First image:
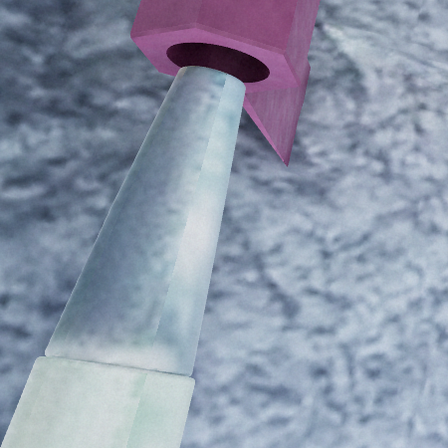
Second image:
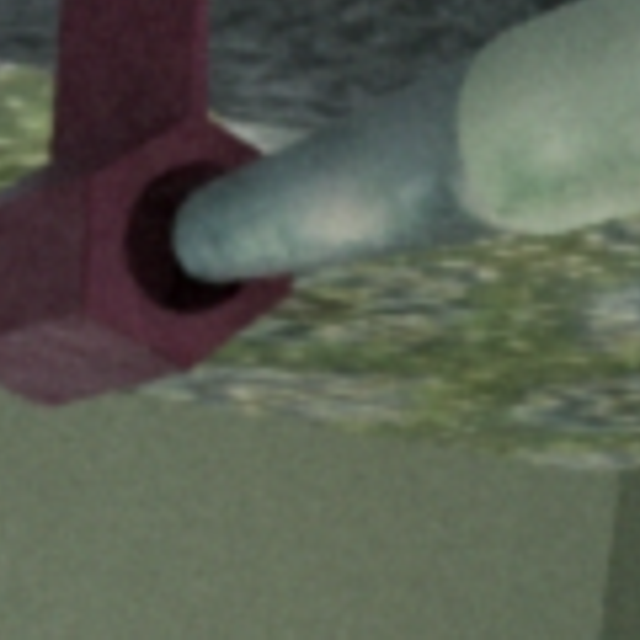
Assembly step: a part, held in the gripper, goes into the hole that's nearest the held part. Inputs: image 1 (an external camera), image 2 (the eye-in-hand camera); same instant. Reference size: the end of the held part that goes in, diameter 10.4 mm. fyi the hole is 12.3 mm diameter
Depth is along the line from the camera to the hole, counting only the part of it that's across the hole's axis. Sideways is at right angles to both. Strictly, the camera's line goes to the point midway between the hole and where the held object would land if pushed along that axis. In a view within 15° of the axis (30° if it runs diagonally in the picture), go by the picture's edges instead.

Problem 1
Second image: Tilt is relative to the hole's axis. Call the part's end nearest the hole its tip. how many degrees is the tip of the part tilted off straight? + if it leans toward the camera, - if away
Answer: +4°
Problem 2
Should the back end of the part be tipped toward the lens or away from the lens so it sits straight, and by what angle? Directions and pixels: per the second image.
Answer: Toward the lens, 4°
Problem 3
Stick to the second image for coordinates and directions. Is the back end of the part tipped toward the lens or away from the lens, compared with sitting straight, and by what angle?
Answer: Away from the lens, 4°
